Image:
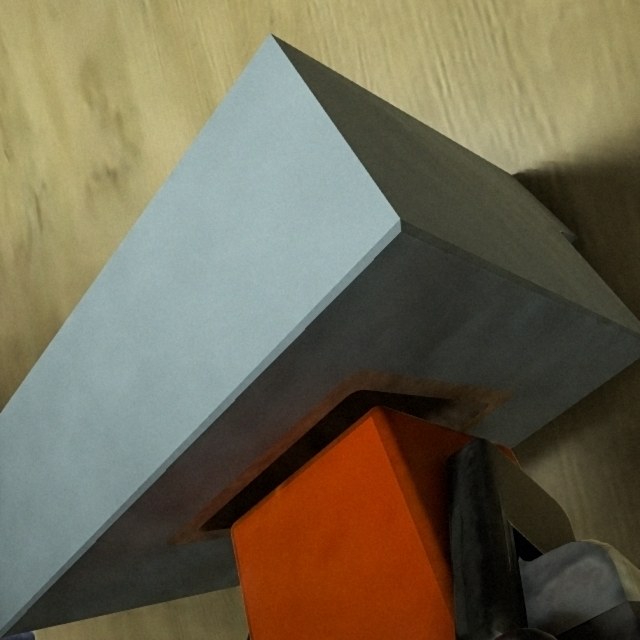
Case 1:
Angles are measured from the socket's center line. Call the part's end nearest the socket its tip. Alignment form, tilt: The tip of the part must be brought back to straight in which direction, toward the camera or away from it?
The tip must be brought back 9° toward the camera.
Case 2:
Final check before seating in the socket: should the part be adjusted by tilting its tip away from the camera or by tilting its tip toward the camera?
It should be adjusted by tilting its tip 9° toward the camera.
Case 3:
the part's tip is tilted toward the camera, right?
no
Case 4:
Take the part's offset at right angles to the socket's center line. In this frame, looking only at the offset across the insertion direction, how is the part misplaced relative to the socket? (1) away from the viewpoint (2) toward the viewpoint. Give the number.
1
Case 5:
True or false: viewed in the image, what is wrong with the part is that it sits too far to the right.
True
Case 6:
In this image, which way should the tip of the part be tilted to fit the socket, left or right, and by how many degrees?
Left, 6 degrees
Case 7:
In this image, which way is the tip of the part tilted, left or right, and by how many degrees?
Right, 6 degrees
